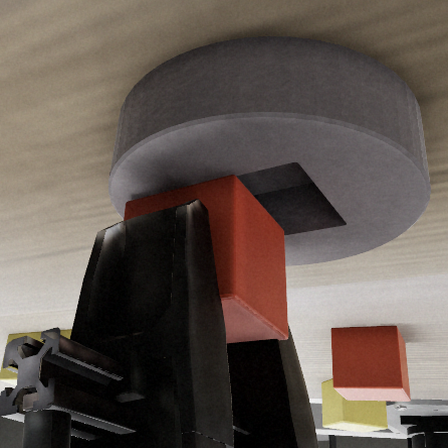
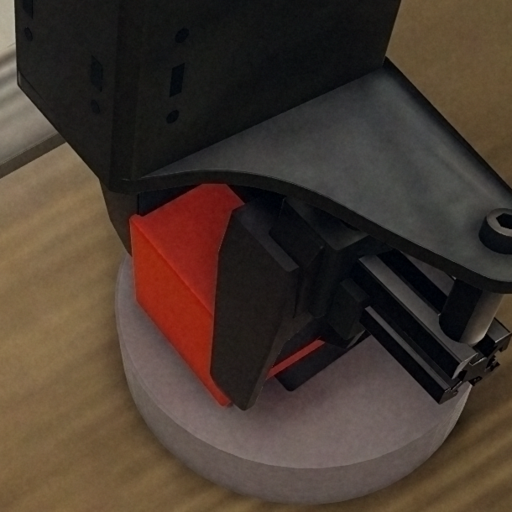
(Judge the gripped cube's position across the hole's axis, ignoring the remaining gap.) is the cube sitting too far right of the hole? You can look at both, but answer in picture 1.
no
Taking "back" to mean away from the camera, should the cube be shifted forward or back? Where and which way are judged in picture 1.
forward
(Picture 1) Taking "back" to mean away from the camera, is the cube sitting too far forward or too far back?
too far back
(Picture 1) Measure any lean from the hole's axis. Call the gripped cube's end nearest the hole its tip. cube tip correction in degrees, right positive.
2
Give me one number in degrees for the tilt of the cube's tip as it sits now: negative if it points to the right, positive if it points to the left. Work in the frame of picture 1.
+2°
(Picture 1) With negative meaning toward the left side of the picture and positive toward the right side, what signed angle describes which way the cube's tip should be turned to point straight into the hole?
+2°
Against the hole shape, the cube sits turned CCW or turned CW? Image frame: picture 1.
CW
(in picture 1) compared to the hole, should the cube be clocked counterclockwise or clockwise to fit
counterclockwise
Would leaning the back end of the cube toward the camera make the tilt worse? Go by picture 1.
Yes
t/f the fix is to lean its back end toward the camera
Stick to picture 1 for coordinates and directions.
false
